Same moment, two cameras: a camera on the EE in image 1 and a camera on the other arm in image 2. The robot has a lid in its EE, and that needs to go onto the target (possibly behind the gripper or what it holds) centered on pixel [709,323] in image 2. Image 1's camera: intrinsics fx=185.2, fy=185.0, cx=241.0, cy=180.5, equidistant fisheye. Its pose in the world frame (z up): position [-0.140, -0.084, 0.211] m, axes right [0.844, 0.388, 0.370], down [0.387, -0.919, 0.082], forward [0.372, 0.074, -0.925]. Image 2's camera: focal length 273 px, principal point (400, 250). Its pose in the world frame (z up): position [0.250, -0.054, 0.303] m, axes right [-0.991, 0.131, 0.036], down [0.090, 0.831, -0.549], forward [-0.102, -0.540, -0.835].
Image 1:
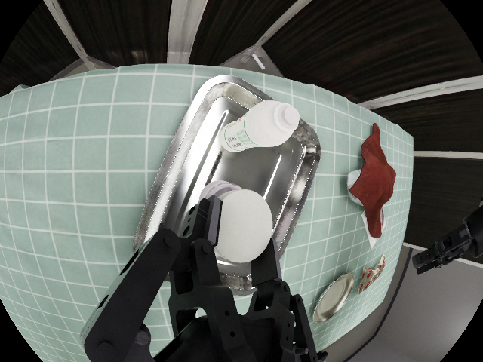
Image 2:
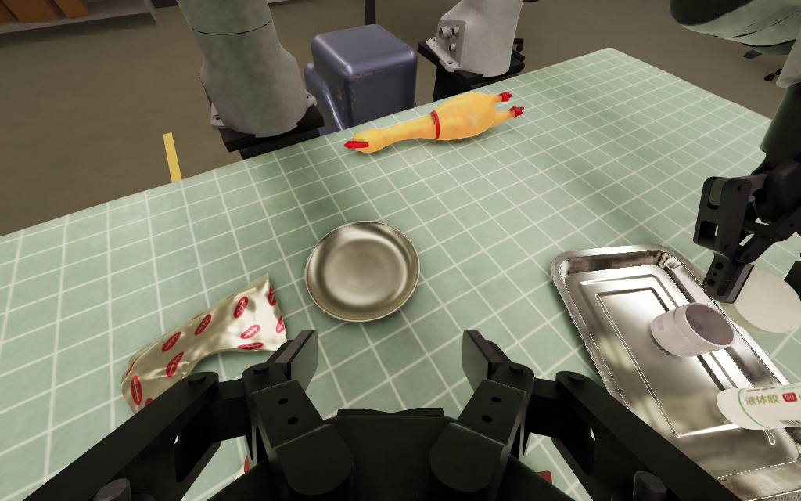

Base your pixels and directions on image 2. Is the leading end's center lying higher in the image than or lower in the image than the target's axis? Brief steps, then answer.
Leading end at (751, 302), target at (709, 323)
Gap along the axis ≈ 38.8 mm
Pushed straight on, it lands at (708, 317)
Its miss has a component of 7.0 px up in the image
Scale that way ≈ 1.28 px/mm
Offset = 7.0 / 1.28 = 5.5 mm
Answer: higher
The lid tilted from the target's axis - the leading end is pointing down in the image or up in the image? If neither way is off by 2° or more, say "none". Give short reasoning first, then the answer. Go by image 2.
Leading end at (751, 302)
10 mm back along its center line: (764, 300)
If it were straight, that would be at (764, 297)
The difference has a component of 3.7 px down in the image
At about 1.55 px/mm, that's 3.7 / 1.55 = 2.4 mm
Its rear end leans asin(2.4 / 10) = 14° that way, so its leading end points up in the image
Answer: up
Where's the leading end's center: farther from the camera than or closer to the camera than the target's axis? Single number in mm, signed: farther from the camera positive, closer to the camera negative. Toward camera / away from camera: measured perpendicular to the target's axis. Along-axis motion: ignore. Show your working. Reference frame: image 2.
Image 2: leading end at (751, 302), target at (709, 323)
Image 1: leading end at (237, 225), target at (229, 208)
Let g be the gap along the axis, d the offset away from image 2's camera, and s the offset downward in image 2
s ≈ -5.5 mm
In image 2 it looks 34.1 mm out along the axis: 0.79 g + 0.61 d + 0.01 s = 34.1
In image 1 it looks 11.8 mm out along the axis: 0.38 g - 0.86 d - 0.34 s = 11.8
Solving: g = 38.9 mm, d = 5.6 mm
Answer: +5.6
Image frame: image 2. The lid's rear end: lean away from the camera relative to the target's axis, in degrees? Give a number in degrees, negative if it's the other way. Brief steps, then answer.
If it were straight, the lid would be seen about 57° from end-on
It's seen about 47° from end-on
Its rear end leans 57 - 47 = 10° closer to the camera, so its leading end points farther from the camera
Answer: -10
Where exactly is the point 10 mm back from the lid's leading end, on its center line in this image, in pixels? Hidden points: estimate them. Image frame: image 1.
(245, 226)
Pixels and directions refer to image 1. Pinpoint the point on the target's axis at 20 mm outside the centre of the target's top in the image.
(236, 213)
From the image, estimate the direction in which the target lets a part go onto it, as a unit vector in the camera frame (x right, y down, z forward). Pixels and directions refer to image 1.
[-0.37, -0.08, 0.93]
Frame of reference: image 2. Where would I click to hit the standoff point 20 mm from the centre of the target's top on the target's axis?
(730, 316)
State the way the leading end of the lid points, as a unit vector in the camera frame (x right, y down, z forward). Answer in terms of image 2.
[0.08, 0.29, 0.95]
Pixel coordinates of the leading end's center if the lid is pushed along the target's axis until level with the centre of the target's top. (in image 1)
(222, 212)
